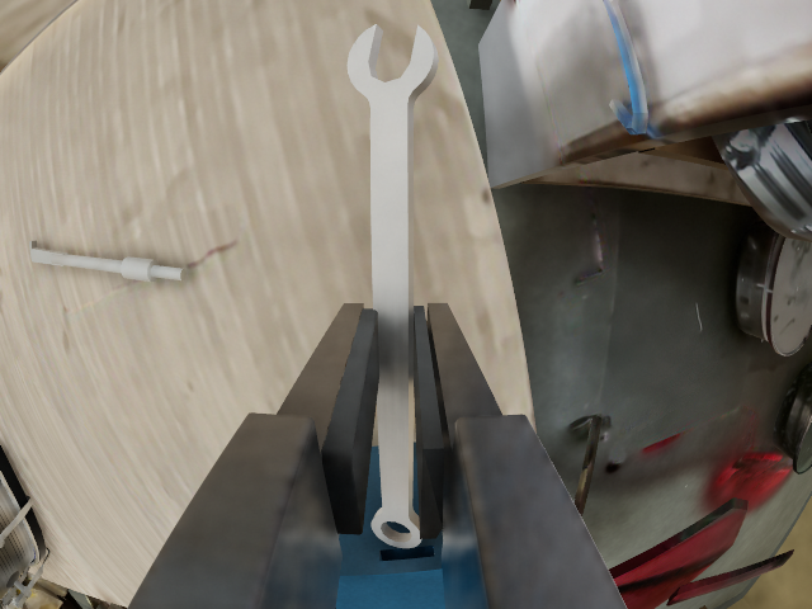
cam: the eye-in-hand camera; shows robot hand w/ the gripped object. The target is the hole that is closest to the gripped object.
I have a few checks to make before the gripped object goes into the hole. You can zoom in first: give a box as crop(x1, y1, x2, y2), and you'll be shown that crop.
crop(280, 380, 480, 580)
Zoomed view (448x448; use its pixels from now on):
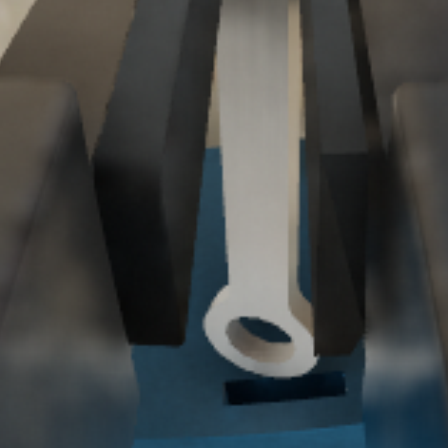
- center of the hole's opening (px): [283, 389]
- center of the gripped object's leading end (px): [266, 364]
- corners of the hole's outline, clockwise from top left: [223, 381], [343, 370], [346, 394], [222, 406]
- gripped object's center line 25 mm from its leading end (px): [261, 233]
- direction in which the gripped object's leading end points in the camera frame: [0.01, 0.96, 0.27]
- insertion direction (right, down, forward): [0.11, 0.97, 0.22]
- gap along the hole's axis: 1 mm
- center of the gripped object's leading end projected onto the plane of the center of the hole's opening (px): [267, 371]

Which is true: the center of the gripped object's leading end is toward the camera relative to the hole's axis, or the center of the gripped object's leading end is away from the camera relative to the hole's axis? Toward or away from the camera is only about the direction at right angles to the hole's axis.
away

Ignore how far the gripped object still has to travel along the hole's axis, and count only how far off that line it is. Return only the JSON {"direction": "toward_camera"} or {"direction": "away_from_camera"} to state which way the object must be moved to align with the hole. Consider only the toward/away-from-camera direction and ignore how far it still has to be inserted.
{"direction": "toward_camera"}

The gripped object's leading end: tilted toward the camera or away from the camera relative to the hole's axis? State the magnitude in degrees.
4° away

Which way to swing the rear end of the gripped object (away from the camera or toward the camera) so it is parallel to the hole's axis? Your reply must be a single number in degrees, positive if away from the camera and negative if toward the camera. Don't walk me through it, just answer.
4

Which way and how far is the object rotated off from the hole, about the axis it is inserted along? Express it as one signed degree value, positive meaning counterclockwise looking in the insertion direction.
-21°

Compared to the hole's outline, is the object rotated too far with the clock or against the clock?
with

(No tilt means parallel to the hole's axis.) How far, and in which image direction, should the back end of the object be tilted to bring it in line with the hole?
5° to the left

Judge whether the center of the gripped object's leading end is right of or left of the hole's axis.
left

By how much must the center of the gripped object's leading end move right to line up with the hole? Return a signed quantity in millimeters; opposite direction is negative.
2
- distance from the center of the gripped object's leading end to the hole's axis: 4 mm
